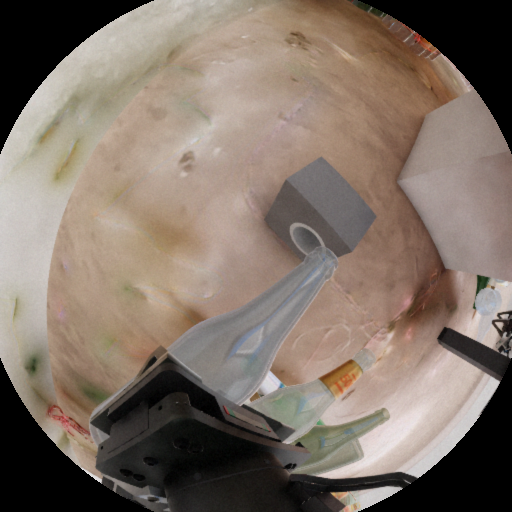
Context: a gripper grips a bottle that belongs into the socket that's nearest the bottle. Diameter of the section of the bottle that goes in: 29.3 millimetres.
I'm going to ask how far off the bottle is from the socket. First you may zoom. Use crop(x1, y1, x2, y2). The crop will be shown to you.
crop(230, 210, 400, 380)
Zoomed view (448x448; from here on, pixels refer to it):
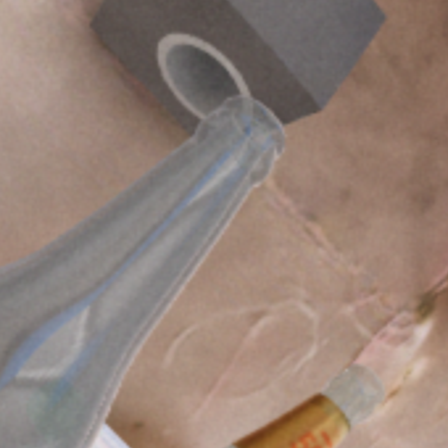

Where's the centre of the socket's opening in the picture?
(203, 84)

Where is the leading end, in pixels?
(256, 124)

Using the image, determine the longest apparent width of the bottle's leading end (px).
75 px

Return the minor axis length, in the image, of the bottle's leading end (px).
40 px

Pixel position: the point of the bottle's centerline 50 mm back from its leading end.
(161, 226)

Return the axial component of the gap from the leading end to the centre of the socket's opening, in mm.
0 mm

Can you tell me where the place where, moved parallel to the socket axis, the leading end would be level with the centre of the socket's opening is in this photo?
(256, 123)

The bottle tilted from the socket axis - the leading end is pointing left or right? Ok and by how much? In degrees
0°

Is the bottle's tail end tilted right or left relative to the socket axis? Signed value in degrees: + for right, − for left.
0

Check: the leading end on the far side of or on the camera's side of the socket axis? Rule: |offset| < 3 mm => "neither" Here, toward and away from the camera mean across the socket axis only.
camera's side
